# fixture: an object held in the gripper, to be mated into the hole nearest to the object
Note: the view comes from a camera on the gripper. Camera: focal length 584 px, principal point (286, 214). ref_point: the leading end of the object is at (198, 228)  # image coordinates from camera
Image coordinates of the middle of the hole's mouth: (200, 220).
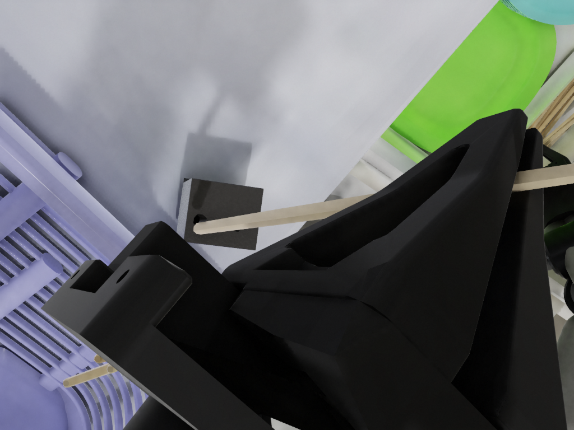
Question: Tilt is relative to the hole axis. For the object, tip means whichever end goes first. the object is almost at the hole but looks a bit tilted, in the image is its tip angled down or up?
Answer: its tip is angled down.

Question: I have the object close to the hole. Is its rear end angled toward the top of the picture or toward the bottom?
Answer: Top

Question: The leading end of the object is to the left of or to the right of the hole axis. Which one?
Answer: left

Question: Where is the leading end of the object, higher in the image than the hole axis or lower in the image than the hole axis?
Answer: lower

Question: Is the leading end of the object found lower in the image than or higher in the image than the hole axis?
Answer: lower

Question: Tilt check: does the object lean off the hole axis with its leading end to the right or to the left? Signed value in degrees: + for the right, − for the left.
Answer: -13

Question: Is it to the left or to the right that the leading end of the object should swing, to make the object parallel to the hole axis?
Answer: right
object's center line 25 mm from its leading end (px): (215, 226)
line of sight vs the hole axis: 6°
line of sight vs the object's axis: 19°
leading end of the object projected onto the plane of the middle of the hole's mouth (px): (194, 227)
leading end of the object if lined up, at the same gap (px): (204, 221)
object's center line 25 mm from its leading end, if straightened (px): (203, 230)
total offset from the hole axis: 0.005 m
